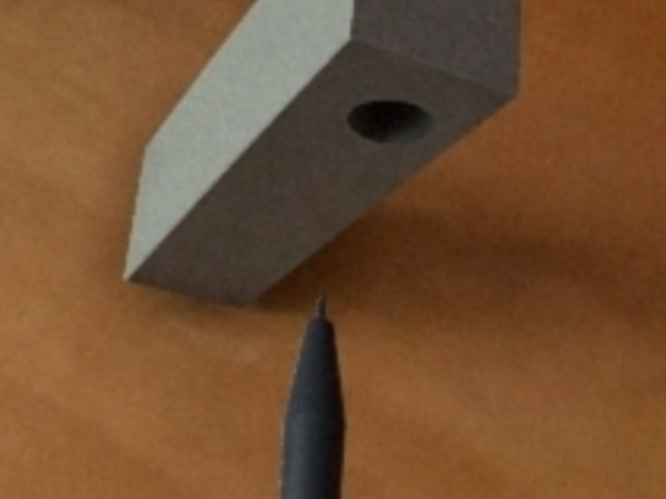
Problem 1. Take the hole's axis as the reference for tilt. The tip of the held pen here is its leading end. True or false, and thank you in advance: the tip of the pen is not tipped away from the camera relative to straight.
False

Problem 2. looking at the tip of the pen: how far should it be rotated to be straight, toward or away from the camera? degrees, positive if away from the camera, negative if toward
-4°

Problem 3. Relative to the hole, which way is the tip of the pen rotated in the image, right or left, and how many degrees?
Left, 2 degrees

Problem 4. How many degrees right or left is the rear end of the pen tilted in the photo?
2° right.

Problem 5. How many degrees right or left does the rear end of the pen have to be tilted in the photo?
2° left.

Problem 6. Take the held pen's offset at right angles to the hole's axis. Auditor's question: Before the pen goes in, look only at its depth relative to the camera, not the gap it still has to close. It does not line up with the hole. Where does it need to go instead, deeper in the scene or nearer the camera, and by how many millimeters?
Nearer the camera, 6.9 mm

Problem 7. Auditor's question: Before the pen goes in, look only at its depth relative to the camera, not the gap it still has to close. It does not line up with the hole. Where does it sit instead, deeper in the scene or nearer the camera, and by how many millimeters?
Deeper in the scene, 6.9 mm

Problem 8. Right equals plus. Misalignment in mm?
-7.9 mm

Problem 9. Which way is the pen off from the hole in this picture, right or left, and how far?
Left, 7.9 mm

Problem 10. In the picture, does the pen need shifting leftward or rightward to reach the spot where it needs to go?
It needs shifting rightward.
